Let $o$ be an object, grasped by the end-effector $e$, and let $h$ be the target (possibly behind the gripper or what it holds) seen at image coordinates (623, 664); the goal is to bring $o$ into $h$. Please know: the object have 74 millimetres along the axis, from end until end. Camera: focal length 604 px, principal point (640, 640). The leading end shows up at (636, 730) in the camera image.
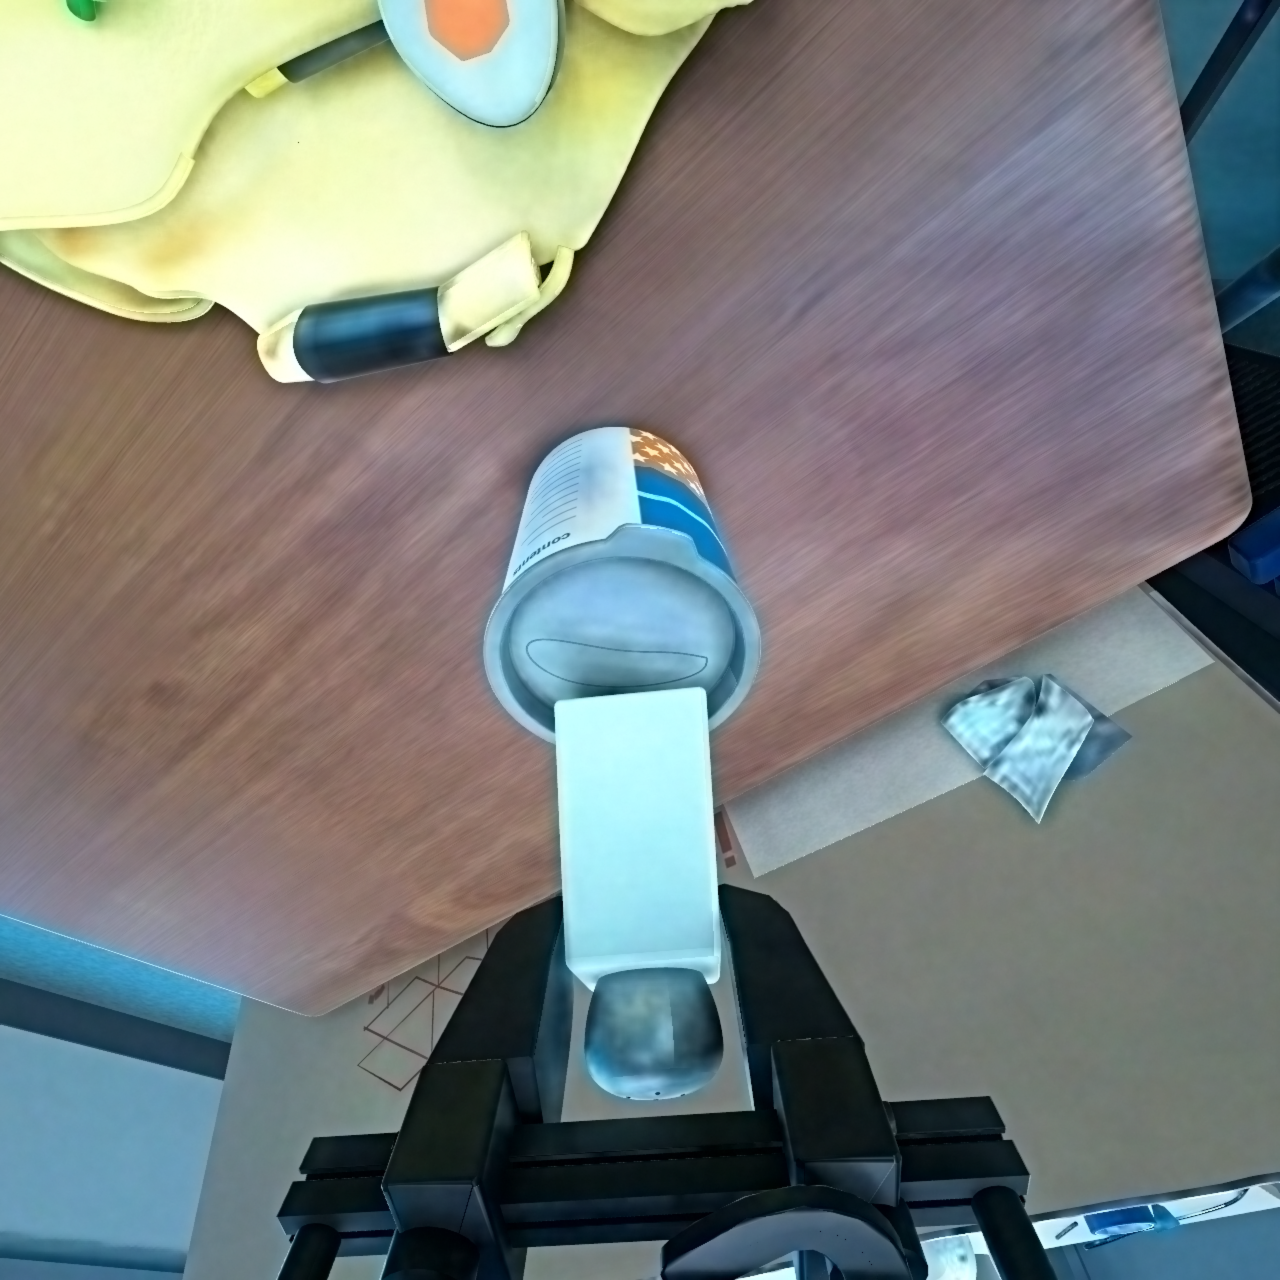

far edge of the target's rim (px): (628, 748)
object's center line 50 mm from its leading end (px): (648, 949)
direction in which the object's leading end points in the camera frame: [-0.05, -0.78, 0.62]
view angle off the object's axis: 60°
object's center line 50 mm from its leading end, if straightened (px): (647, 925)
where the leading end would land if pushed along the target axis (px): (635, 716)
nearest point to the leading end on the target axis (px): (624, 678)

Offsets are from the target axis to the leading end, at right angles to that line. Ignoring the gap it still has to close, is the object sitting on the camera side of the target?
No

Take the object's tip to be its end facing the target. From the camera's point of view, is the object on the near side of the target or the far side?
The far side.

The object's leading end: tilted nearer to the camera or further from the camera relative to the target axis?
nearer

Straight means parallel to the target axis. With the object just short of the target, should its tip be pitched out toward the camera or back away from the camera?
Back away from the camera
